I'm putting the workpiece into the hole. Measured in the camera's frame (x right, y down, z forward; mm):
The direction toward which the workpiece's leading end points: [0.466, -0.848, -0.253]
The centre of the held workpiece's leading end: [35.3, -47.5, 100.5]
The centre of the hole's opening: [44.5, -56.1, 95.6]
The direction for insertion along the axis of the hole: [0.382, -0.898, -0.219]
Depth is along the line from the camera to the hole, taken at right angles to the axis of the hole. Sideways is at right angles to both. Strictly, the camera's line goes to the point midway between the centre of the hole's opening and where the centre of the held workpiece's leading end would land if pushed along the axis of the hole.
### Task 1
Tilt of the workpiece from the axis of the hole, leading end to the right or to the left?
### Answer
right

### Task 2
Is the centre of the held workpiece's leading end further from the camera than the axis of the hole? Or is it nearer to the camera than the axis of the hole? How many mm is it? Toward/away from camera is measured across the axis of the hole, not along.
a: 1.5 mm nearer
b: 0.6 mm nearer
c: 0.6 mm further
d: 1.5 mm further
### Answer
d

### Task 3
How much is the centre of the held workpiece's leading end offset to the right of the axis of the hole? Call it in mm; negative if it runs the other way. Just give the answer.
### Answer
-5.4

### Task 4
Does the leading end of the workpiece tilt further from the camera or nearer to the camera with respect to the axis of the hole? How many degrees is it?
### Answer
nearer, 1°
